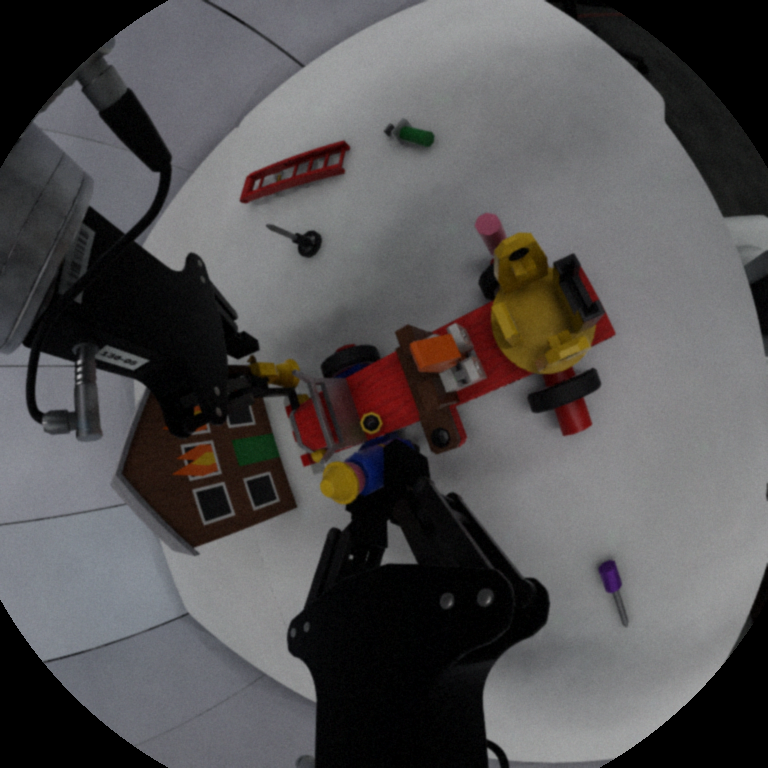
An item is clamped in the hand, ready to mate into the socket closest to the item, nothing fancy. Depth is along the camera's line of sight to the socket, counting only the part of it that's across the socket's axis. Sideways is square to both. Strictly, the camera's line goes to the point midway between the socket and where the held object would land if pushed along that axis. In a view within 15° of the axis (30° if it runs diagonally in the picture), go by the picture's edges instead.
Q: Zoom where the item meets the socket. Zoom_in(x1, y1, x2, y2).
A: zoom_in(360, 390, 460, 490)
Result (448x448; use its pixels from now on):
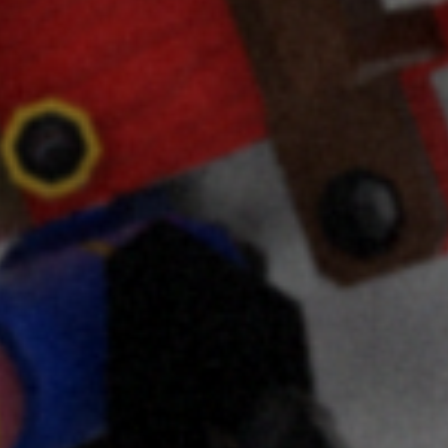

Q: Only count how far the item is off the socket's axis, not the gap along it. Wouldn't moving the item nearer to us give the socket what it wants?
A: Yes

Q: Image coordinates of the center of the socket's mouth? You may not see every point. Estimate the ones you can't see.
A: x=360, y=214

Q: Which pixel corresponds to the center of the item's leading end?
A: x=252, y=263

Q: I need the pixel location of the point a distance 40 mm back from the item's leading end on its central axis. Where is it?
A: x=60, y=352

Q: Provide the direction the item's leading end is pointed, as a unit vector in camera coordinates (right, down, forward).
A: [0.52, -0.01, 0.86]

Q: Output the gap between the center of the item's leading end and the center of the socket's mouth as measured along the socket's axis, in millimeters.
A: 31 mm

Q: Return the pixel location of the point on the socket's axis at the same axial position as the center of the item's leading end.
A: x=267, y=263

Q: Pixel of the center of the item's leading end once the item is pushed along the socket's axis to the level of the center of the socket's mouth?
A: x=347, y=215
